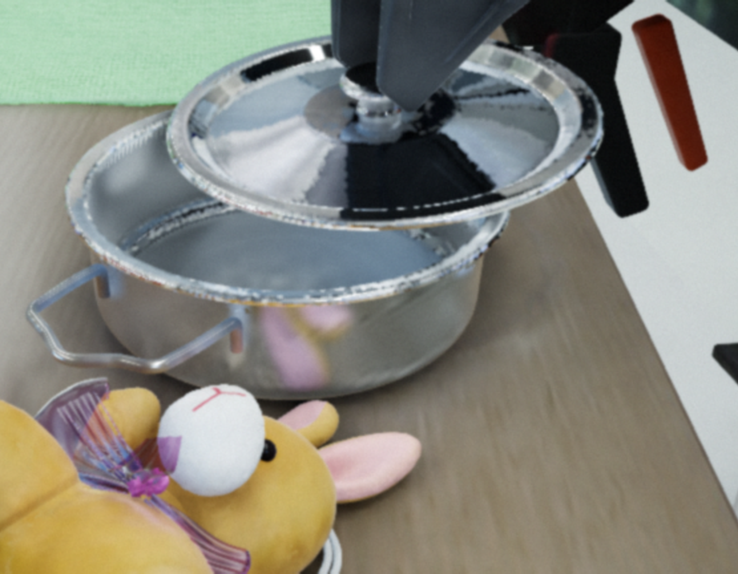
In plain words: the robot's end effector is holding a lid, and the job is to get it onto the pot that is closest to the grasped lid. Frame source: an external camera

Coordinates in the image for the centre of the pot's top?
(286,179)
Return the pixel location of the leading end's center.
(379,124)
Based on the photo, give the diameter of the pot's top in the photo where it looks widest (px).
449 px
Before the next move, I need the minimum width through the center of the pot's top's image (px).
206 px
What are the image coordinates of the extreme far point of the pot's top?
(296,93)
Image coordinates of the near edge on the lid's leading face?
(383,220)
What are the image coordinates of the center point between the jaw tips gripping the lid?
(371,84)
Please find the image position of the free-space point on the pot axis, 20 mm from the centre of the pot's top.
(287,95)
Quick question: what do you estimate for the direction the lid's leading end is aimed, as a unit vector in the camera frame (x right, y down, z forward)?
[0.09, 0.82, 0.57]
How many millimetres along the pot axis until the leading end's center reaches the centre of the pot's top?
7.2 mm
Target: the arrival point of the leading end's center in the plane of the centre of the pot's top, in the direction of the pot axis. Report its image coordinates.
(377,153)
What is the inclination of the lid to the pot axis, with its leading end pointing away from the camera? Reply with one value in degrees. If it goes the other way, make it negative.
2.6
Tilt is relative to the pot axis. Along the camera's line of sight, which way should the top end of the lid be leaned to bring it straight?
Away from the camera
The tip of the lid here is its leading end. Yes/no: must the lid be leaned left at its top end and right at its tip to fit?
no
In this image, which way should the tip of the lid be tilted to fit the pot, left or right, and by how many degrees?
Left, 4.1 degrees
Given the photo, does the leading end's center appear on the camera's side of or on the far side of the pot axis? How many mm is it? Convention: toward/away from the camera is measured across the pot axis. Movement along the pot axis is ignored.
Far side, 15.0 mm
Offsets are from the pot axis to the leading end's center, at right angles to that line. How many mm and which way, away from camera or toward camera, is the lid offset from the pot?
15.0 mm away from the camera.
